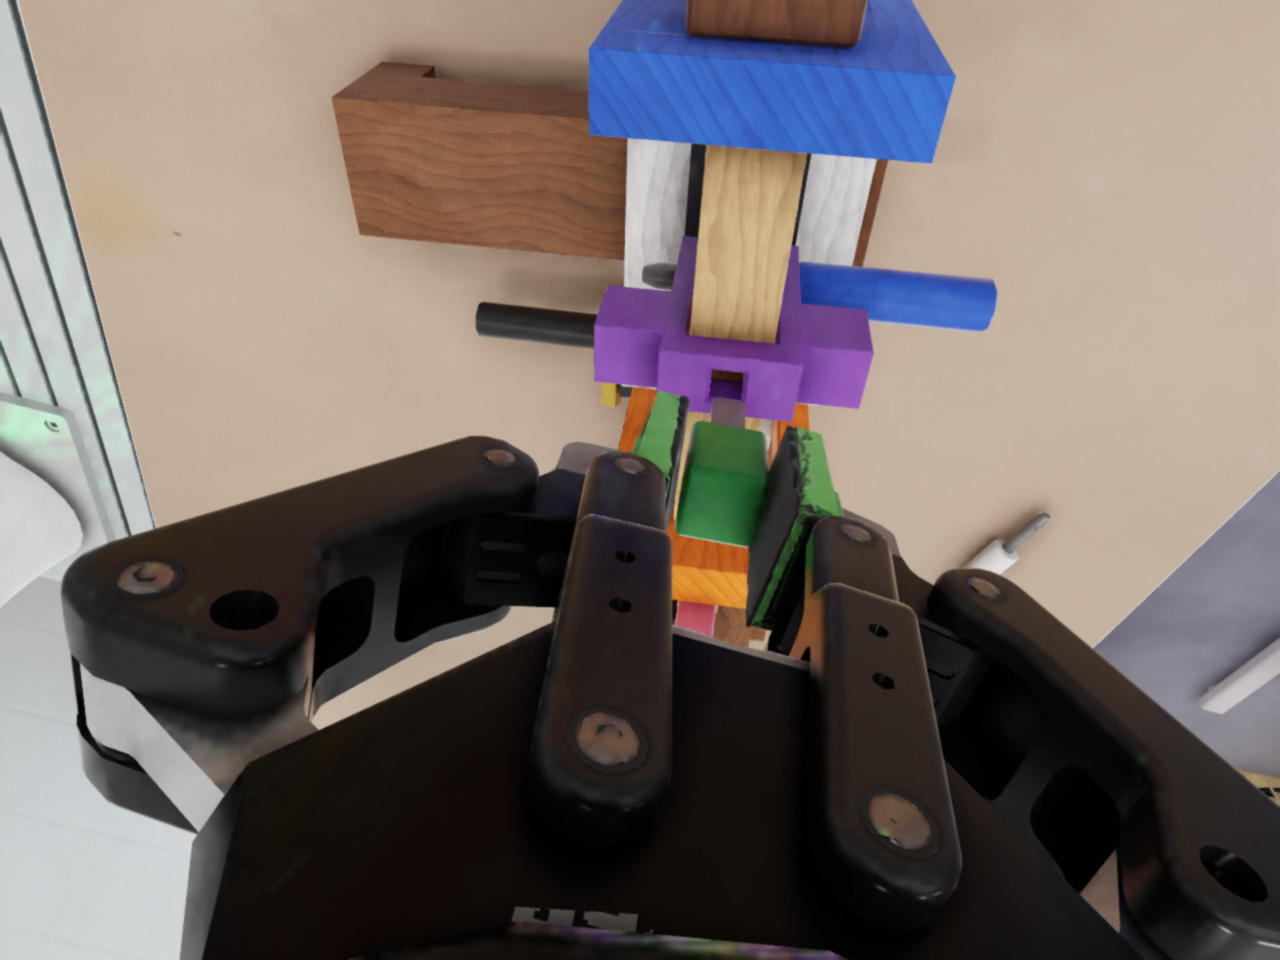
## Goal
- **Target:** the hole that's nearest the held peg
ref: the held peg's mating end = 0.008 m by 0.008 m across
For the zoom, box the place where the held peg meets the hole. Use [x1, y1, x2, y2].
[620, 380, 780, 540]
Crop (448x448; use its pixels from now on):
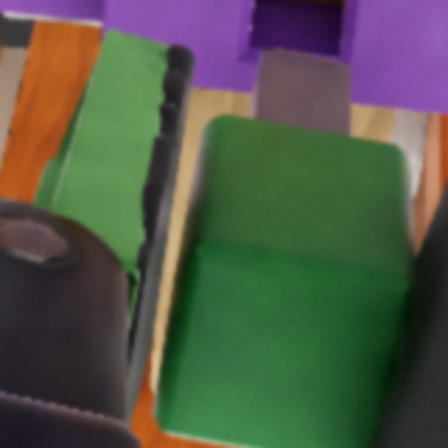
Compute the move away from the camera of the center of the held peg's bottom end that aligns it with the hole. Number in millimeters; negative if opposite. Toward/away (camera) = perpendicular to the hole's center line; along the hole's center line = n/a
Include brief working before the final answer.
Leading end at (298, 78), hole at (298, 20)
Gap along the axis ≈ 8.3 mm
Pushed straight in, it lands at (303, 24)
Its miss has a component of 4.1 px farther from the camera
Scale that way ≈ 9.09 px/mm
Offset = 4.1 / 9.09 = 0.5 mm
So: -0.5
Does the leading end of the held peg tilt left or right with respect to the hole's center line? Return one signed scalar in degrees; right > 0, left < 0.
-1
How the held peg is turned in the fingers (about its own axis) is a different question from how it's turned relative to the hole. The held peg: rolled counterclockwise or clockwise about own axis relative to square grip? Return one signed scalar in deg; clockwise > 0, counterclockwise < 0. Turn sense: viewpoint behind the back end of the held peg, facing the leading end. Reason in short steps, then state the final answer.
Across its leading end, its midline runs from (265, 72) to (331, 84)
Square in the fingers, that would run from (266, 69) to (330, 87)
So it's rolled about 6° counterclockwise
So: -6
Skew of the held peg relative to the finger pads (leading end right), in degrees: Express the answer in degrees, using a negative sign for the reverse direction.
0
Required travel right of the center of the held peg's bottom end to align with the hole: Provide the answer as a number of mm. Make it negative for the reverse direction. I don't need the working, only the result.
-0.5
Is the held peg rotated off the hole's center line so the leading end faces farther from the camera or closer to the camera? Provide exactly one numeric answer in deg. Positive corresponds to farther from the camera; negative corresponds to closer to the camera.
14
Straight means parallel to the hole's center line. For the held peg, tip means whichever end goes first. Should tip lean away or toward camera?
toward
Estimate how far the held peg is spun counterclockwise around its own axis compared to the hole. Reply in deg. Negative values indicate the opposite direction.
-4
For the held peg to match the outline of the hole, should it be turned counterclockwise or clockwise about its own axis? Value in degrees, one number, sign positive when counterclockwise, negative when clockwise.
4
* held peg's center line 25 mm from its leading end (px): (291, 198)
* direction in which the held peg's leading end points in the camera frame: [0.12, -0.46, 0.88]
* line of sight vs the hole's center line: 34°
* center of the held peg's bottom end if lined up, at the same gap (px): (293, 73)
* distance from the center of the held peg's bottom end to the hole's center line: 0.7 mm
